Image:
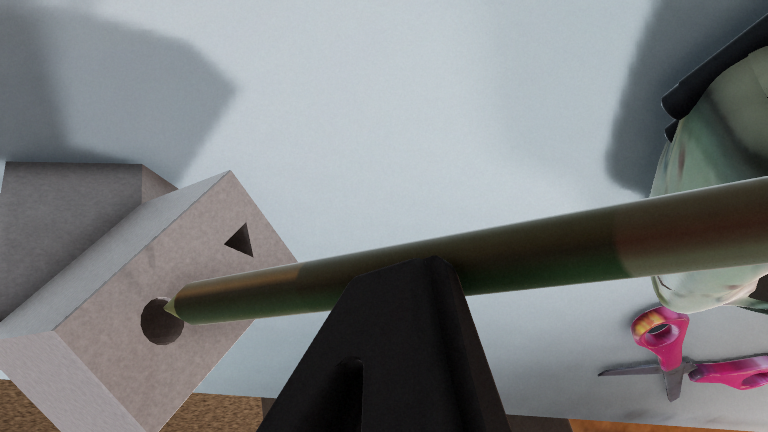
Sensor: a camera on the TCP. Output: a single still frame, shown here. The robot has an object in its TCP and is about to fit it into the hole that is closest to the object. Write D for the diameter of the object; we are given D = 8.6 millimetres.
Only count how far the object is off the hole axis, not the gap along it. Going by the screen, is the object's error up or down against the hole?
The error is up on the screen.
